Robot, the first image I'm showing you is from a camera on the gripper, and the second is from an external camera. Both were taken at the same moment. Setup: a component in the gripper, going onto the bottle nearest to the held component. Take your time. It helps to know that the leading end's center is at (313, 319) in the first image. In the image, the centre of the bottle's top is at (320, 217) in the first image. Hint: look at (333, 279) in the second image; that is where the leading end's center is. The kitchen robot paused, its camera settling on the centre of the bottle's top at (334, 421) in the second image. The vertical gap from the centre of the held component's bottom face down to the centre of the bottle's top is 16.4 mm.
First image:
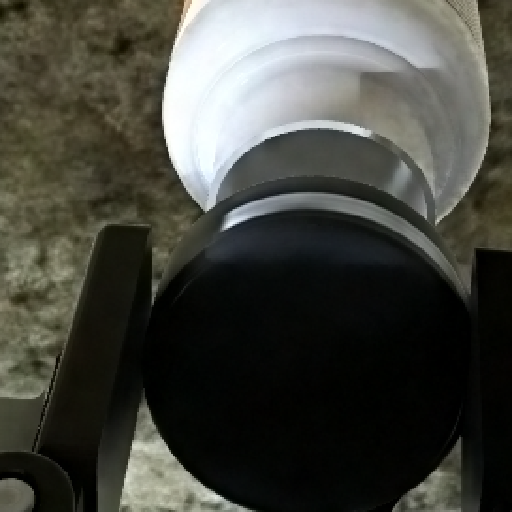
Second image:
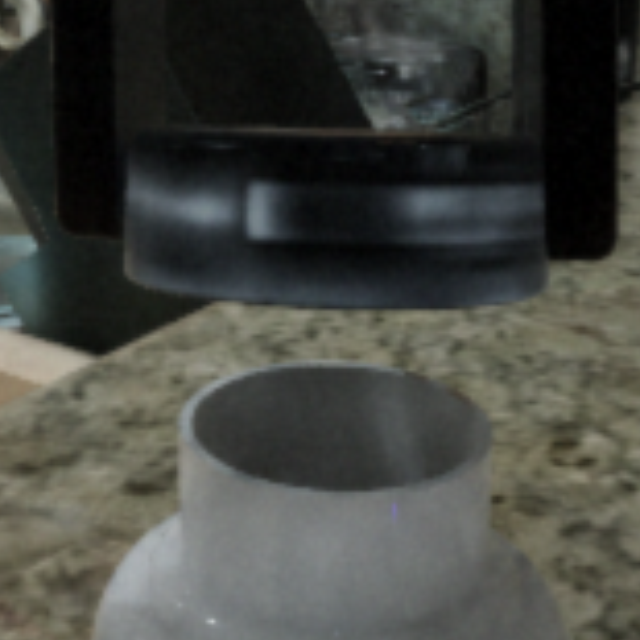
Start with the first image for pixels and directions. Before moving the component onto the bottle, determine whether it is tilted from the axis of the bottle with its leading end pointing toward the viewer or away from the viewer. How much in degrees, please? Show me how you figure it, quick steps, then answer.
If it were straight, the component would be seen about 41° from end-on
It's seen about 29° from end-on
Its tail end leans 41 - 29 = 12° toward the viewer, so its leading end points away from the viewer
=> Away, 12°

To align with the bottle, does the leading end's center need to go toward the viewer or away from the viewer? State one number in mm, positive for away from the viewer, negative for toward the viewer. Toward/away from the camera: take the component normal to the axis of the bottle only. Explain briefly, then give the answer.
The first image: leading end at (313, 319), bottle at (320, 217)
The second image: leading end at (333, 279), bottle at (334, 421)
Let g be the gap along the axis, d the offset away from the first image's camera, and s the offset to the right in the first image
s ≈ -0.2 mm
In the first image it looks 12.8 mm out along the axis: 0.61 g + 0.79 d = 12.8
In the second image it looks 13.3 mm out along the axis: 0.91 g - 0.42 d - 0.02 s = 13.3
Solving: g = 16.3 mm, d = 3.6 mm
=> -3.6
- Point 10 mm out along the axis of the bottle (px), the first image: (318, 264)
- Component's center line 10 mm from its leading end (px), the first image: (310, 361)
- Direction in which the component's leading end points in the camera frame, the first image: [0.01, -0.24, 0.97]
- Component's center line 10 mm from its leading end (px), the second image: (335, 176)
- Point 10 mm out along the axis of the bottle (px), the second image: (336, 328)
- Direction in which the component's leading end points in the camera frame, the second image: [-0.02, 1.00, 0.01]
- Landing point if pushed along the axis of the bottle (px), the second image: (330, 437)
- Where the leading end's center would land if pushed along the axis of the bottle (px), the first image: (317, 238)
